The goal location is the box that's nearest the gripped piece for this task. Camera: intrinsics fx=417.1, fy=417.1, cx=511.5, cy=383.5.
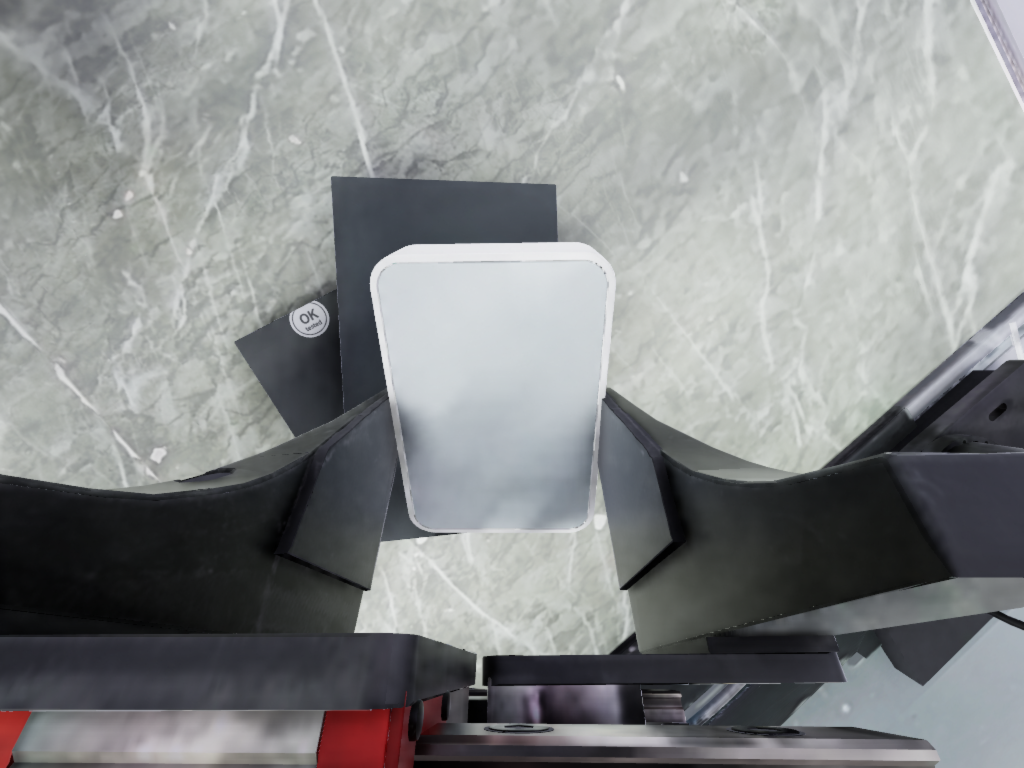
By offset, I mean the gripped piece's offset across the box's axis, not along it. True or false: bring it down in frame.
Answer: False

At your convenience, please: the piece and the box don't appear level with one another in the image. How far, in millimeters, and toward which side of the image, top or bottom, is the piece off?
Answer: Toward the bottom, 10.0 mm

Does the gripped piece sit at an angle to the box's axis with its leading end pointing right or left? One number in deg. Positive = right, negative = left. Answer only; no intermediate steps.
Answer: +10

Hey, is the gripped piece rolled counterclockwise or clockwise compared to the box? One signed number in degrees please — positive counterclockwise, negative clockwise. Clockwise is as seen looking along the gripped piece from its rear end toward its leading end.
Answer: +1

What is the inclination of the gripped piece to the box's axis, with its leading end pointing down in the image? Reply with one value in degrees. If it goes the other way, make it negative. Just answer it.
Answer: -25

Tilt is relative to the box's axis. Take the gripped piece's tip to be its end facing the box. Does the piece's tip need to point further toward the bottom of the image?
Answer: Yes

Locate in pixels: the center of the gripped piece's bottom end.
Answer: (500, 385)

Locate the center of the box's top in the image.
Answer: (456, 360)

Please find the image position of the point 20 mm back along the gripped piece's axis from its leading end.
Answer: (497, 412)

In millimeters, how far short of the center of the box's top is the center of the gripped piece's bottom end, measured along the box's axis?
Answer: Unclear when looking along the axis: roughly 32 to 52 mm. A side view would settle it.

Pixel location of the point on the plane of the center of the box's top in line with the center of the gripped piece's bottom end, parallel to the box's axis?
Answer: (489, 382)
